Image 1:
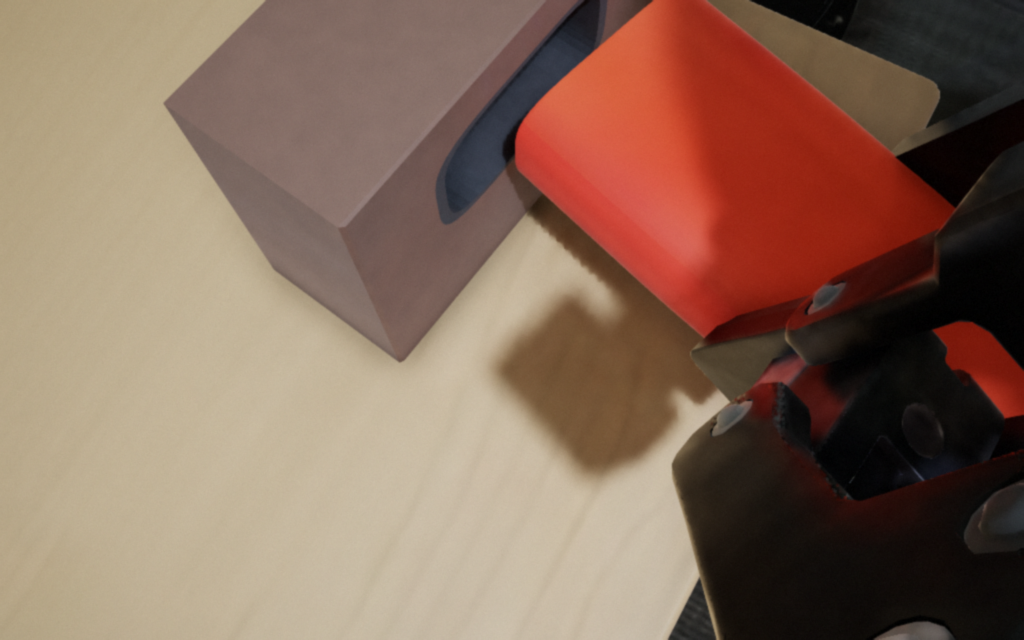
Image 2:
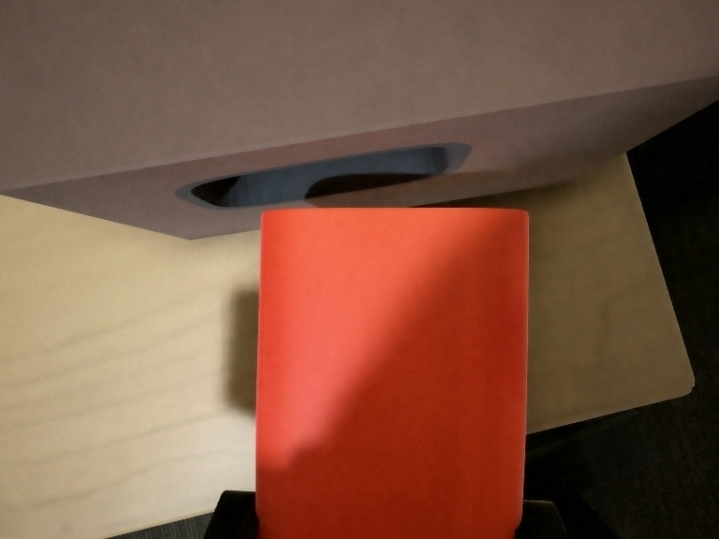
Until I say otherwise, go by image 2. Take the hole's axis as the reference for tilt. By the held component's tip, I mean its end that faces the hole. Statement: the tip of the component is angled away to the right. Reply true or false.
true
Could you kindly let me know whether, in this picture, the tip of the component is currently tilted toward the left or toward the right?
The tip is tilted toward the right.
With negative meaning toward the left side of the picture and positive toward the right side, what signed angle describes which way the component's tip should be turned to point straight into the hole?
-9°
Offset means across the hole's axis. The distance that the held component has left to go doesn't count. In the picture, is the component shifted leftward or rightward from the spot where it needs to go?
It's shifted rightward.
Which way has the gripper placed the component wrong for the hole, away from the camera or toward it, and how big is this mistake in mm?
Toward the camera, 3.7 mm.
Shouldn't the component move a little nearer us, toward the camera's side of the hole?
No
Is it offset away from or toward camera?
Toward
